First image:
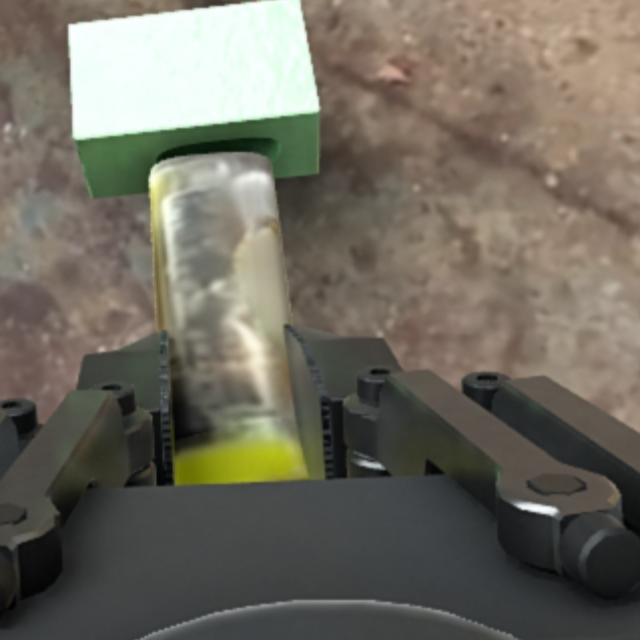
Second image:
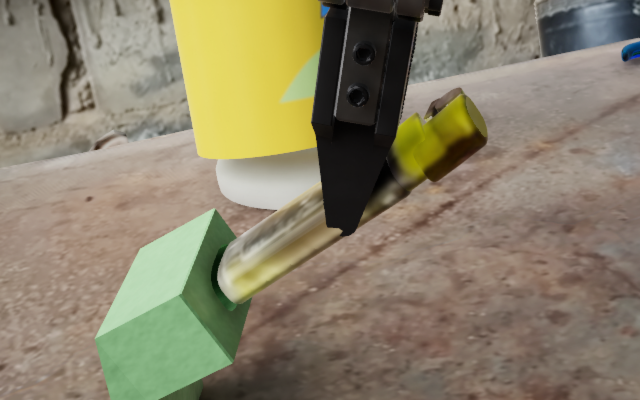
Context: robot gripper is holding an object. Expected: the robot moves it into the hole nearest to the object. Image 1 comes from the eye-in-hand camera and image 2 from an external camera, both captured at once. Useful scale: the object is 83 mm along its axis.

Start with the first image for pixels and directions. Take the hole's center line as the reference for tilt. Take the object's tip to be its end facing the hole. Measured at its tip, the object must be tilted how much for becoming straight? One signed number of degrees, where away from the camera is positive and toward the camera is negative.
-7°
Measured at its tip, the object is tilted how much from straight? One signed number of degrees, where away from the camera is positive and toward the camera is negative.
+7°
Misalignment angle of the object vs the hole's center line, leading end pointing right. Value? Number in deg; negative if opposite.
1
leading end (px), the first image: x=208, y=168
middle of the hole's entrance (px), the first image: x=217, y=157
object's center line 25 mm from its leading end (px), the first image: x=220, y=274
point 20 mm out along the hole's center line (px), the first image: x=228, y=246
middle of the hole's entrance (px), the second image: x=228, y=276
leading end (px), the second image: x=232, y=274
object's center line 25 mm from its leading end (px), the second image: x=301, y=227
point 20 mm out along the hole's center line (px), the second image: x=286, y=245
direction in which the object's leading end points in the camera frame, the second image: [-0.77, 0.53, 0.36]
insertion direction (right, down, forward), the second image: [-0.84, 0.44, 0.32]
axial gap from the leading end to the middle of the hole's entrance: 3 mm
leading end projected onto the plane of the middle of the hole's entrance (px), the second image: x=225, y=278
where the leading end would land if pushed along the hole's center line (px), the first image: x=207, y=157
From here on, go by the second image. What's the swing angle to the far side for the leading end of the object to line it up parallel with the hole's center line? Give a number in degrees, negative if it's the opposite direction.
-3
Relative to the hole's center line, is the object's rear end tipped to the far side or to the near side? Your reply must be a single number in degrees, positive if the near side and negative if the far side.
3
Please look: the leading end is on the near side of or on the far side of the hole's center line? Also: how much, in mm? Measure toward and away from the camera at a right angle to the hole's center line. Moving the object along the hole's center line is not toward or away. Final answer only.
2 mm to the near side
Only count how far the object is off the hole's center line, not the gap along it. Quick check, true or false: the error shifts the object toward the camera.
True
